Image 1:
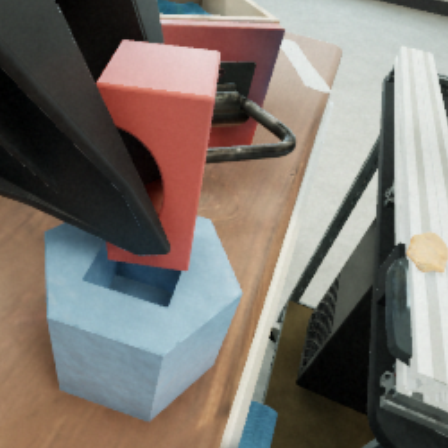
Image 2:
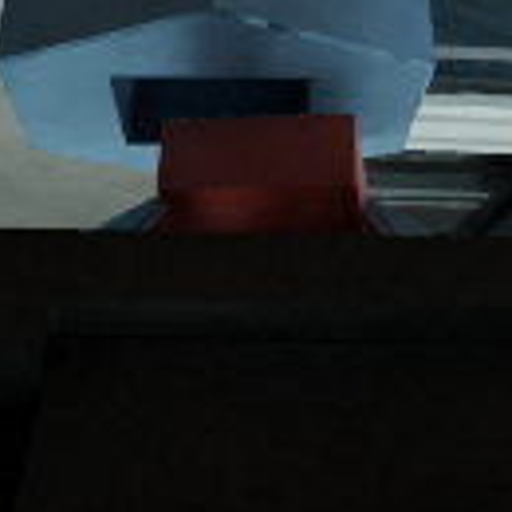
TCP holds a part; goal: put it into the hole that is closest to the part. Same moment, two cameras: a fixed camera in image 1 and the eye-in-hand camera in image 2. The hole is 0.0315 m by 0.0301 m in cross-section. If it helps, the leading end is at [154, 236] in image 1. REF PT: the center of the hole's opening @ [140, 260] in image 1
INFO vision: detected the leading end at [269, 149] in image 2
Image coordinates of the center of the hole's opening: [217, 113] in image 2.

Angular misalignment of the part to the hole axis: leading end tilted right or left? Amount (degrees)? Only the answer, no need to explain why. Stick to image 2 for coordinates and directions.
Right, 1 deg

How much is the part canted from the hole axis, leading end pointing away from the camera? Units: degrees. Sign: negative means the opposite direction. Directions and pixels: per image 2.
+3

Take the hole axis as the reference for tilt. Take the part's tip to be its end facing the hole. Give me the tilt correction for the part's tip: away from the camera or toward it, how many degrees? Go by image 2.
Toward the camera, 3°

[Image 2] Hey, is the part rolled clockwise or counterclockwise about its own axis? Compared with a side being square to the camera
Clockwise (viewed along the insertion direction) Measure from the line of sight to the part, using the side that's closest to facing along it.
Counterclockwise

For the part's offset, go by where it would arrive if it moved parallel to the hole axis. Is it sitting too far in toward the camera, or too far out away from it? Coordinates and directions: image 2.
Too far out away from it

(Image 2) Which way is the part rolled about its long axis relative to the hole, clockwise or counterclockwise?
Counterclockwise

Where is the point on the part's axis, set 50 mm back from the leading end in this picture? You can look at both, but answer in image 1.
[161, 104]

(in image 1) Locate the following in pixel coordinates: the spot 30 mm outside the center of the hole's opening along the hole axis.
[147, 194]

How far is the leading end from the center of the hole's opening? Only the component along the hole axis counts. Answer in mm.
4.9 mm

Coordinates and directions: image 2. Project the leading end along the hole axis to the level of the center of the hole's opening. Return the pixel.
[270, 117]

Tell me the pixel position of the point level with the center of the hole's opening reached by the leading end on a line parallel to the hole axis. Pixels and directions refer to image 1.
[153, 246]
